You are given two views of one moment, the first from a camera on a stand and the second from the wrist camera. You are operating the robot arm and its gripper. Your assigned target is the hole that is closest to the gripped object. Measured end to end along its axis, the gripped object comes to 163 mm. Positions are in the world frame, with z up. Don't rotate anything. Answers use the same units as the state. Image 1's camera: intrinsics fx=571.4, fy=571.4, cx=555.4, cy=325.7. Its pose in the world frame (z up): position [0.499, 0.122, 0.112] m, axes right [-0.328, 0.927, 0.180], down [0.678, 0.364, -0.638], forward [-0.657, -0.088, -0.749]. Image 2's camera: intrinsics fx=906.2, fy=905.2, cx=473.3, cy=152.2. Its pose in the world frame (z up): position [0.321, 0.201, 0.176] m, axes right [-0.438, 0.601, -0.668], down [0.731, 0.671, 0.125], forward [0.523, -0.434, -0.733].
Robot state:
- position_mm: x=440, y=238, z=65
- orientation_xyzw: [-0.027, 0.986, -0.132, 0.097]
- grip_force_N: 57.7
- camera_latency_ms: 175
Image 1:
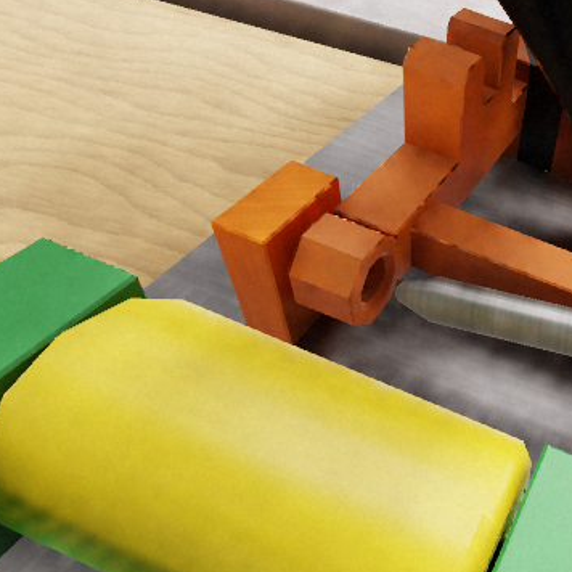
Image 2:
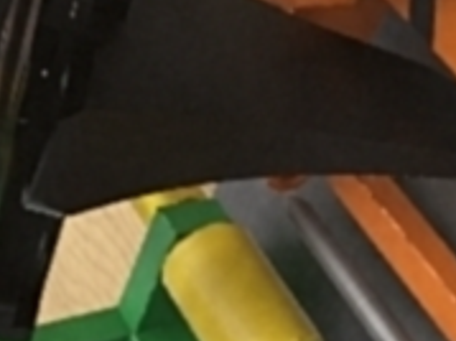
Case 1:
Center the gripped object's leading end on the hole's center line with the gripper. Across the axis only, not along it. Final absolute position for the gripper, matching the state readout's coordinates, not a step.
x=437, y=238, z=62
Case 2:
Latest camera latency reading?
175 ms
